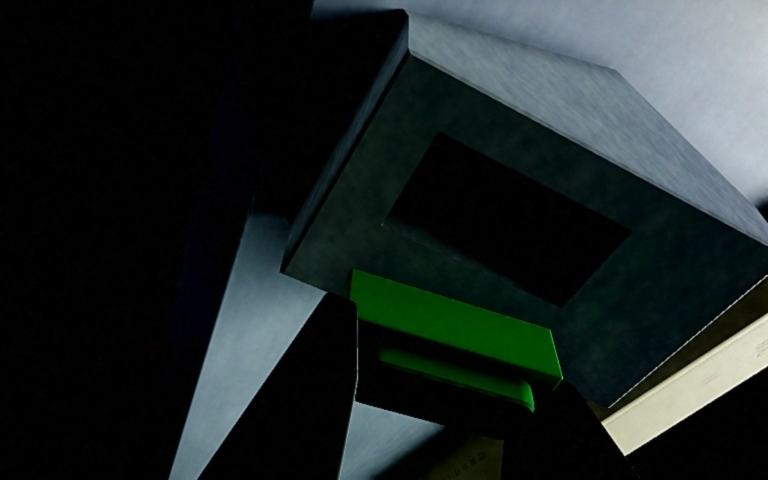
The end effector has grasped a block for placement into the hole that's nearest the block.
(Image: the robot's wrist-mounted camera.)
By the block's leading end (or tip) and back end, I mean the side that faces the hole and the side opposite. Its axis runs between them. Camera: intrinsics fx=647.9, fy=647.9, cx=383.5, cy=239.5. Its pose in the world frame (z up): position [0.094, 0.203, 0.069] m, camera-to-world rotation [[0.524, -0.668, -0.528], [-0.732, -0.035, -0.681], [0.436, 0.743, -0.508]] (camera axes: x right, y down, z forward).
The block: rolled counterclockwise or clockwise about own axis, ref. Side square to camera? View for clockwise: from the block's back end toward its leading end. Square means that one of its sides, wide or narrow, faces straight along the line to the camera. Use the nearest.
clockwise

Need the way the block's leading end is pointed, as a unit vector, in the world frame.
[0.03, -0.54, -0.84]

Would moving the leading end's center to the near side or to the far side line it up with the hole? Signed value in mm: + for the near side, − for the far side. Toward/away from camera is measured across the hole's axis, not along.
5.8

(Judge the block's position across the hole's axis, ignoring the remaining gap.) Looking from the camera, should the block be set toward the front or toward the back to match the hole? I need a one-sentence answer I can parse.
It should be set toward the front.

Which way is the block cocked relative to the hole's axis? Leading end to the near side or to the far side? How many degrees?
near side, 2 degrees

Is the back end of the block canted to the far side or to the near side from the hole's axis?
far side

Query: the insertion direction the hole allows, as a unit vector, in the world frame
[0.00, -0.55, -0.84]

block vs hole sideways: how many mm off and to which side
11.4 mm, left

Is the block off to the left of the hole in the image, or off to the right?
It's off to the left.

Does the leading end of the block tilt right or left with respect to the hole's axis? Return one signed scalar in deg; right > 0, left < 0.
1

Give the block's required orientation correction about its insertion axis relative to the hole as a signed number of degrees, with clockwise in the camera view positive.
8°

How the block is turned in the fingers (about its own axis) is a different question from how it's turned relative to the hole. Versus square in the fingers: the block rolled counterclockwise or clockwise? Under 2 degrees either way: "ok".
counterclockwise
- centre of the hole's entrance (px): (506, 228)
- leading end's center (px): (436, 329)
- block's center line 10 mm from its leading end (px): (437, 387)
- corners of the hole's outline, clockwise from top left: (438, 131), (636, 232), (561, 308), (377, 224)
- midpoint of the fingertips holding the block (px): (420, 358)
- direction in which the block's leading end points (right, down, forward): [0.05, -0.63, 0.78]
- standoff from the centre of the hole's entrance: 13.5 mm
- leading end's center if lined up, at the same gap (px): (518, 289)
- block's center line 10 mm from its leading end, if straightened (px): (438, 386)
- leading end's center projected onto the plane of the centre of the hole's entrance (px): (434, 266)
